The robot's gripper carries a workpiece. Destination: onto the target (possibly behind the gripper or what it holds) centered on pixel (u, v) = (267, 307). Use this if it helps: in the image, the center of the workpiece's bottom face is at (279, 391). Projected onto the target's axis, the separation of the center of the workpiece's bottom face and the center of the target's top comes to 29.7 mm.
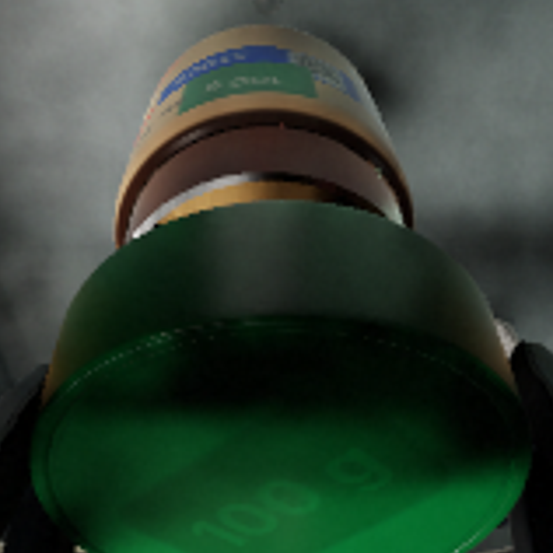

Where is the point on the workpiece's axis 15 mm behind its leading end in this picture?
(281, 472)
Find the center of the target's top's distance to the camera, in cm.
12.9 cm
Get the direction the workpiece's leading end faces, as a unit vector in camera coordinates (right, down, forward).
[-0.03, -0.60, 0.80]
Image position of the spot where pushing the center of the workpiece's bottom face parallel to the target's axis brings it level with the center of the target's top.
(273, 272)
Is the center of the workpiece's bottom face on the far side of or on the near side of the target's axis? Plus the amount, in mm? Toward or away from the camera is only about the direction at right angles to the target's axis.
8.5 mm to the near side
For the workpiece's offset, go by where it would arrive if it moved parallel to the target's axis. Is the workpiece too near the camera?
Yes
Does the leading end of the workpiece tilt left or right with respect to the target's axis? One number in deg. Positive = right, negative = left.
1
